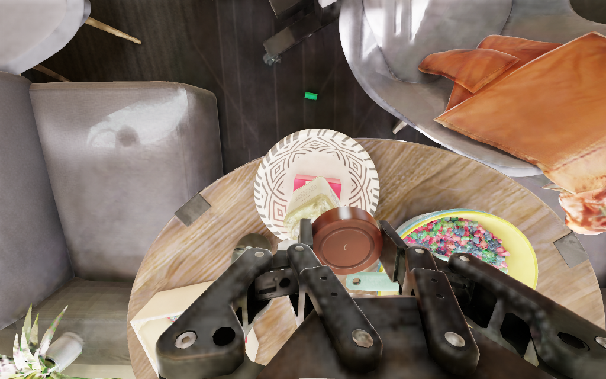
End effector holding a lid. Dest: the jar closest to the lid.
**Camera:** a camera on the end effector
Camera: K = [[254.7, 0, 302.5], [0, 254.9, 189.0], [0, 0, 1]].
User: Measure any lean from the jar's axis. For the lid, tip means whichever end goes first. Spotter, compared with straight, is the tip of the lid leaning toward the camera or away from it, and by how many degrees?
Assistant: Toward the camera, 15°
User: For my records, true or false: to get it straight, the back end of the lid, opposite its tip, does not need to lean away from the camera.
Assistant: True
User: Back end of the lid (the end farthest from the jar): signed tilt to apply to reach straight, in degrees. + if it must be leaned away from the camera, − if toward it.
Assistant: -15°
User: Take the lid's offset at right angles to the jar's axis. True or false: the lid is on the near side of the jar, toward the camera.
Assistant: True
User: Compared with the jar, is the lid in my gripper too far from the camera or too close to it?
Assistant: It's too close to the camera.
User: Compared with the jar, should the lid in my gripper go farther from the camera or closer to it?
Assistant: It should go farther from the camera.
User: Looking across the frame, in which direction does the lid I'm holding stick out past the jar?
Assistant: To the right.
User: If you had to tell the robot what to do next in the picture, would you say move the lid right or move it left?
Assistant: I'd say move it left.
